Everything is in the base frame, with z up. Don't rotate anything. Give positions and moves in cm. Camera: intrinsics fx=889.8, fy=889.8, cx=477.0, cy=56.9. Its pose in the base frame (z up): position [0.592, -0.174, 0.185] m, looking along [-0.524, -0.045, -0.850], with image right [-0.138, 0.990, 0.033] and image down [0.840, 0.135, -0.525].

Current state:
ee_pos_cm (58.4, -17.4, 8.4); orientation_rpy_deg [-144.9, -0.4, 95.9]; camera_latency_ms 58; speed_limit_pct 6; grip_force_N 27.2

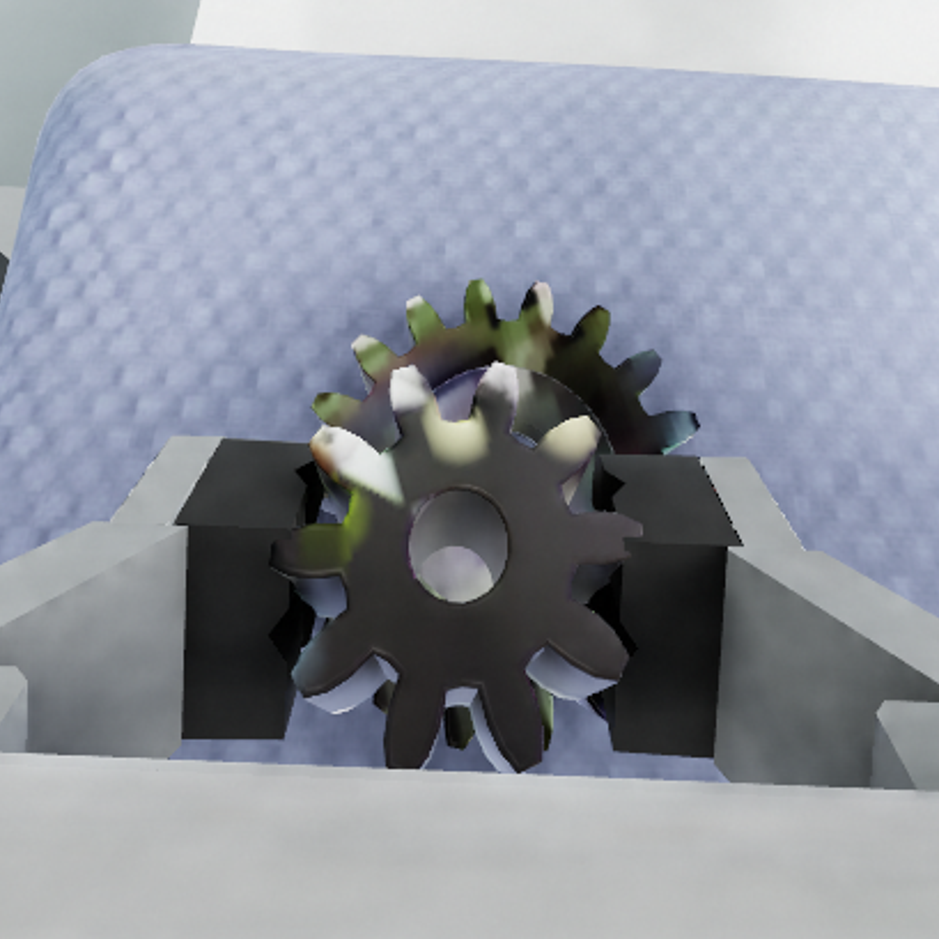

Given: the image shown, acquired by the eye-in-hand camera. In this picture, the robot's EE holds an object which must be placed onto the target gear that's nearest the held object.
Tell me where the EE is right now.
(58.4, -17.4, 8.4)
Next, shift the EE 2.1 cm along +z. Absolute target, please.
(58.4, -17.4, 10.5)
